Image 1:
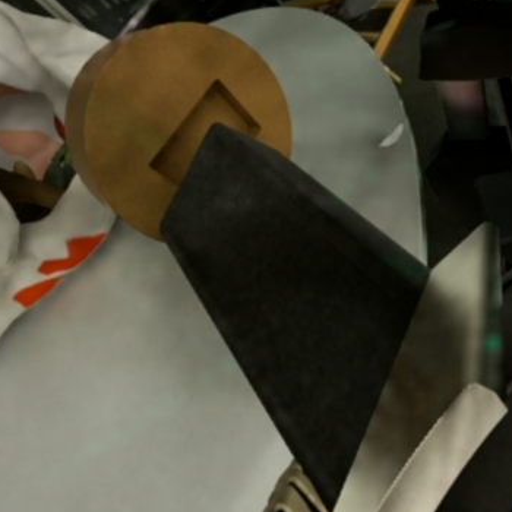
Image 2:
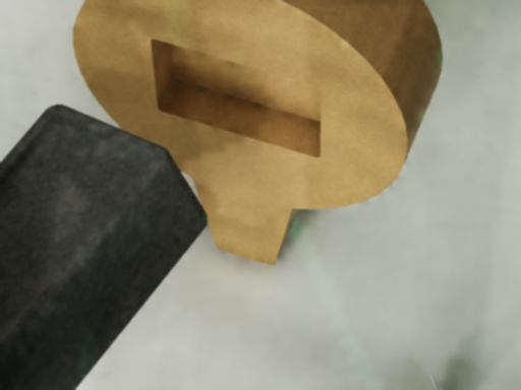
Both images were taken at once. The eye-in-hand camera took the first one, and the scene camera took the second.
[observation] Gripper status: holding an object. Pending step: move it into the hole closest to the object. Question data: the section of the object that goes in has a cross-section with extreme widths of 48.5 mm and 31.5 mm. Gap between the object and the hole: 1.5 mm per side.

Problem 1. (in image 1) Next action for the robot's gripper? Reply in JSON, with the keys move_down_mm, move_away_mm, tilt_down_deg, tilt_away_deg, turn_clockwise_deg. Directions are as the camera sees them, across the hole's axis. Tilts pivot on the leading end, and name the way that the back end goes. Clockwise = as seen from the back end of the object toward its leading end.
{"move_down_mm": -16.4, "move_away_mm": 9.7, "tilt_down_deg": -17, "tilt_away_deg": -1, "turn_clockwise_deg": 19}
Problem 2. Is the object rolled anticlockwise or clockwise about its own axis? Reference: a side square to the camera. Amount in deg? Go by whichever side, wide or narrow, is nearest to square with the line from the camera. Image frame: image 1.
anticlockwise, 26°
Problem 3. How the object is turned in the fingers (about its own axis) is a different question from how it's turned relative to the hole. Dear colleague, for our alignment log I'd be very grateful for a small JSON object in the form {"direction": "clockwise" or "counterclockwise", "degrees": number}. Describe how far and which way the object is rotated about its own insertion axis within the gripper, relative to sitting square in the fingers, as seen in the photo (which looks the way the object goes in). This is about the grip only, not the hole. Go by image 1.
{"direction": "counterclockwise", "degrees": 8}
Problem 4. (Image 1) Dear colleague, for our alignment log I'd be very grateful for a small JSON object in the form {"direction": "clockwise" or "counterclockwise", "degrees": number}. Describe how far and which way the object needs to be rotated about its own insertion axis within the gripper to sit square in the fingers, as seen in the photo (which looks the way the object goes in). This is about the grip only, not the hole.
{"direction": "clockwise", "degrees": 8}
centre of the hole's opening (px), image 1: [211, 144]
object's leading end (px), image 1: [217, 185]
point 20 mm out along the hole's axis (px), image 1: [233, 150]
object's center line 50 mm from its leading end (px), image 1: [284, 259]
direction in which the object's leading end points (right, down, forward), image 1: [-0.61, -0.53, 0.59]
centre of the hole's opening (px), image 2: [236, 99]
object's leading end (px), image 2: [133, 157]
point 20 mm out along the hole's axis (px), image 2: [210, 152]
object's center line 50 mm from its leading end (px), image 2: [22, 291]
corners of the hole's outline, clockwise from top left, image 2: [150, 37], [320, 87], [320, 158], [157, 110]
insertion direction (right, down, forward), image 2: [0.36, -0.78, 0.52]
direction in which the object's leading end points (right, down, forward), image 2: [0.59, -0.74, 0.33]
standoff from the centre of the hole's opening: 31 mm
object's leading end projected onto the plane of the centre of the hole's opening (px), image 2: [175, 75]
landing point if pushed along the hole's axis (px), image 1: [183, 172]
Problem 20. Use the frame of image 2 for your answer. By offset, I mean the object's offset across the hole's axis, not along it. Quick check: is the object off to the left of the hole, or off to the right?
It's off to the left.
